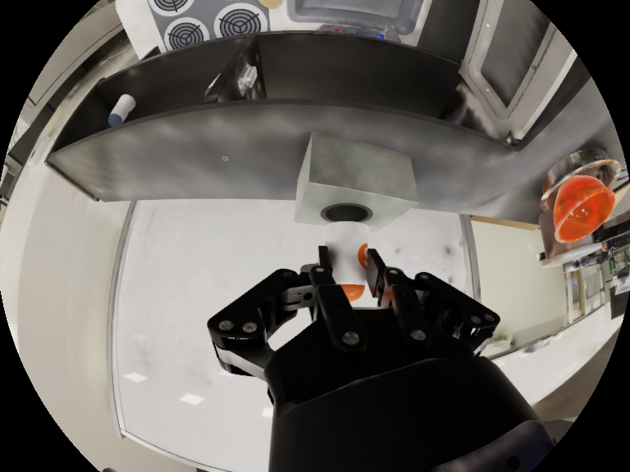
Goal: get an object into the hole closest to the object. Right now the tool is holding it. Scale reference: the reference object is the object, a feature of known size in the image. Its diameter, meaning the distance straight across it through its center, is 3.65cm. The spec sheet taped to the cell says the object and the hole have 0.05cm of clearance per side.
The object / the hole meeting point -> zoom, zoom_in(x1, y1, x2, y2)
zoom_in(270, 170, 450, 350)
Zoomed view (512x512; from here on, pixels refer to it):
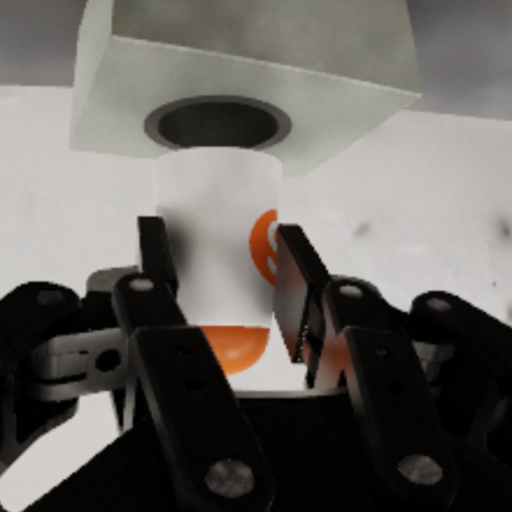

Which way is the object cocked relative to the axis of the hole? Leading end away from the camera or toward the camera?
Toward

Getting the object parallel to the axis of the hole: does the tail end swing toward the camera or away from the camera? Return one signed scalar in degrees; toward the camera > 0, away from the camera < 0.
3.7

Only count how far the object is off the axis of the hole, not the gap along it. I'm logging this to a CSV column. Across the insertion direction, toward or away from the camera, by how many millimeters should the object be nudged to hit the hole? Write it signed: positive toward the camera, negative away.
-13
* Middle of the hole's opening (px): (217, 128)
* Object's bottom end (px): (216, 167)
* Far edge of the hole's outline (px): (218, 151)
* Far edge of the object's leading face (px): (217, 184)
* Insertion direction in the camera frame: [0.04, -0.95, 0.31]
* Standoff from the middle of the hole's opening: 17 mm
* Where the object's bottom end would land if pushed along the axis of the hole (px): (216, 111)
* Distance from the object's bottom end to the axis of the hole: 13 mm
